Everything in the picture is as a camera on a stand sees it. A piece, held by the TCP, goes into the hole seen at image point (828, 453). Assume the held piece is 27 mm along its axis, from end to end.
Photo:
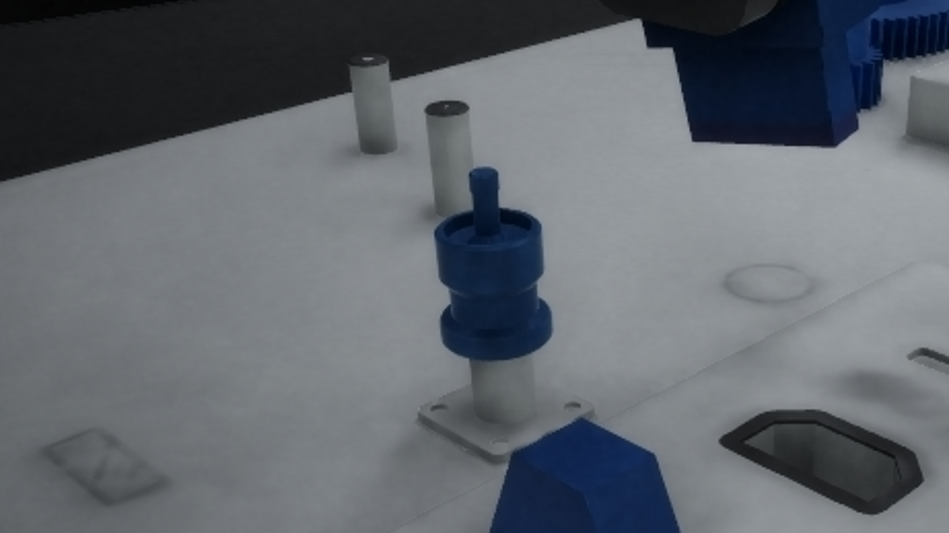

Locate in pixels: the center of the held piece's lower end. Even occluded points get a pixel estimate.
(779, 132)
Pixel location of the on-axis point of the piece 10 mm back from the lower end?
(764, 39)
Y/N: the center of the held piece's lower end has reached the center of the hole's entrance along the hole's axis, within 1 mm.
No
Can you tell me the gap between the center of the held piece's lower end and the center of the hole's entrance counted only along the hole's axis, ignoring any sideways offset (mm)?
35.2
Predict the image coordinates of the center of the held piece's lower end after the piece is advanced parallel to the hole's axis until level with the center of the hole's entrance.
(769, 415)
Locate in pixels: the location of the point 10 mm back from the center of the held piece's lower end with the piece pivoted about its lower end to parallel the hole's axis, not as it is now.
(783, 38)
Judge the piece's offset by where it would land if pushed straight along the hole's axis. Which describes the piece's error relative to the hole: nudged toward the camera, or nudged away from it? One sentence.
It's nudged away from the camera.
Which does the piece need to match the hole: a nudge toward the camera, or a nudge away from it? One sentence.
It needs a nudge toward the camera.
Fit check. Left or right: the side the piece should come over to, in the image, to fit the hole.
Right
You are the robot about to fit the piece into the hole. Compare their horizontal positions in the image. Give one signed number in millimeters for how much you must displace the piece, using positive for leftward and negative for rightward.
-7.1 mm
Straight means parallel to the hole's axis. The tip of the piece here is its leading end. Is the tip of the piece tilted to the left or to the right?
The tip is tilted to the right.
